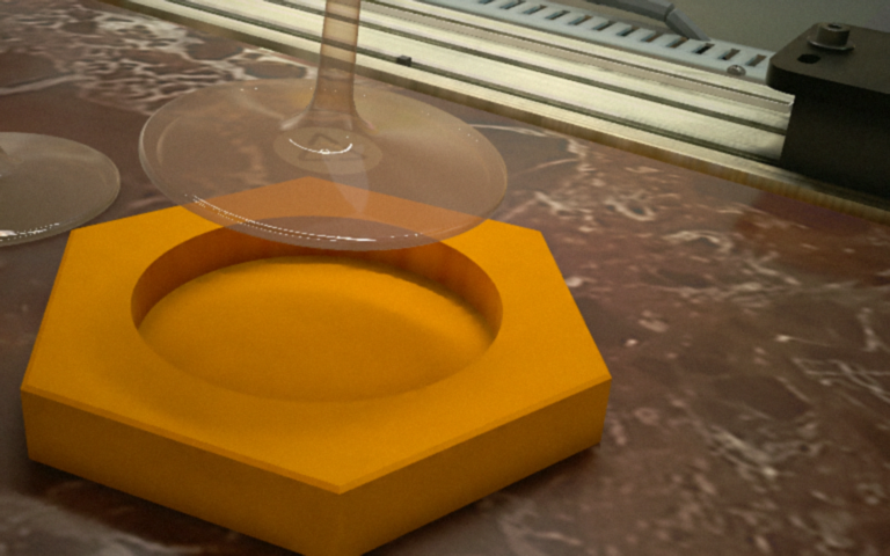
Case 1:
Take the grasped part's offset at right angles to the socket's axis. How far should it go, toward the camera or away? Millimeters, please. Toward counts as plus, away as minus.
+3 mm

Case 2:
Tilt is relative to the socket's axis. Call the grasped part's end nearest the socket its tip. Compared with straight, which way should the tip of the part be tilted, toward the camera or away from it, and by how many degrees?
Toward the camera, 3°

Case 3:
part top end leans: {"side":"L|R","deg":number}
{"side":"R","deg":4}

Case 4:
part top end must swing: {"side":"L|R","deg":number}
{"side":"L","deg":4}
